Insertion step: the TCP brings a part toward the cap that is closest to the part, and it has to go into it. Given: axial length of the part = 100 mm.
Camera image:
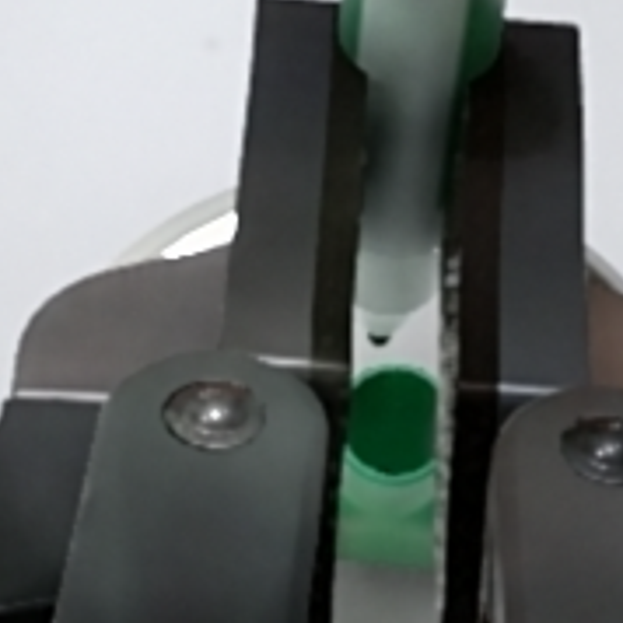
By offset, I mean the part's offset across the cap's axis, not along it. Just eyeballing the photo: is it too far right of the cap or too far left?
It's too far left.

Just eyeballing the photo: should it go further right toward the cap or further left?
It should go further right.

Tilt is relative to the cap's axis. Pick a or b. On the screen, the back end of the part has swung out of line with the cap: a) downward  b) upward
b
